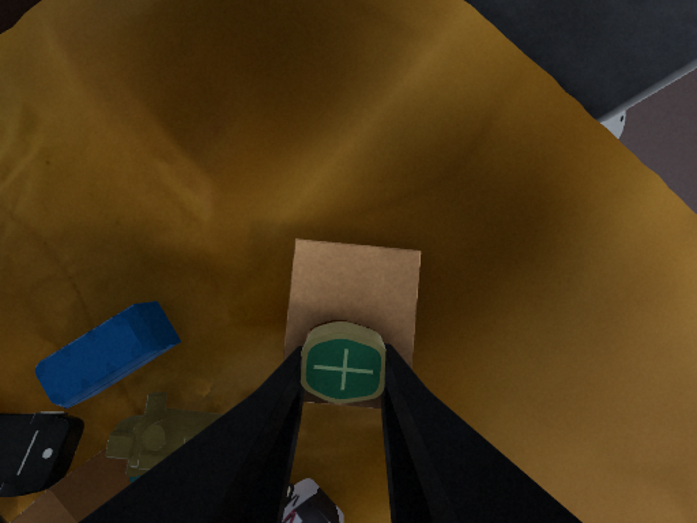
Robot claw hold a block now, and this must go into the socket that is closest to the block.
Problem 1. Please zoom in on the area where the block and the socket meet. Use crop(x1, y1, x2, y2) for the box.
crop(260, 240, 430, 410)
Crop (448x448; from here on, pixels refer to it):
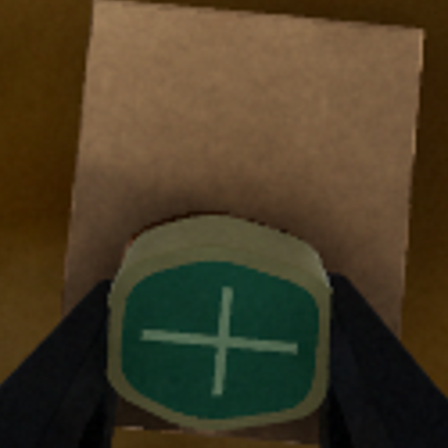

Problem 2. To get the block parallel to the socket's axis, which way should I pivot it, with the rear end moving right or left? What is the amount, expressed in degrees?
0°

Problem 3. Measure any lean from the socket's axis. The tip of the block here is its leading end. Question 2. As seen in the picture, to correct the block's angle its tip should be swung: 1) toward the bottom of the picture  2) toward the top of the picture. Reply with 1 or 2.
1

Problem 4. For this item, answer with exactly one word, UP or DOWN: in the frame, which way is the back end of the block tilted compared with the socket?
DOWN

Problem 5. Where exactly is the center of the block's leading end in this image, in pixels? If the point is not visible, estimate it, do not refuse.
[220, 296]

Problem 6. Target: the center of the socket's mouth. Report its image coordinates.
[216, 292]

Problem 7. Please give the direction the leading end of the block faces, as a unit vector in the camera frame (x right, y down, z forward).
[-0.01, -0.03, 1.00]

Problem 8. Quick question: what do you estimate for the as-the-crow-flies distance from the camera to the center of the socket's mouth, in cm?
12.3 cm

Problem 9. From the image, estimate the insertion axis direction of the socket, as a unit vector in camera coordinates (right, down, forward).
[-0.01, 0.05, 1.00]

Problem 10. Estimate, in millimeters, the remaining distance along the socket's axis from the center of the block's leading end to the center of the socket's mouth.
Can't tell exactly when looking along the axis: probably 3 to 16 mm. A look from the side would help.

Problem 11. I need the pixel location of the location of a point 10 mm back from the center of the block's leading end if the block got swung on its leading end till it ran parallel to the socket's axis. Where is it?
[220, 316]

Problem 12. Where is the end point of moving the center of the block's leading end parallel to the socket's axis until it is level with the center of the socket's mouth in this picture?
[220, 288]

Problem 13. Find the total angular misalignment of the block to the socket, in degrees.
5

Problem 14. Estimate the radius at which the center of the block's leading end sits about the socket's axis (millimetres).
1
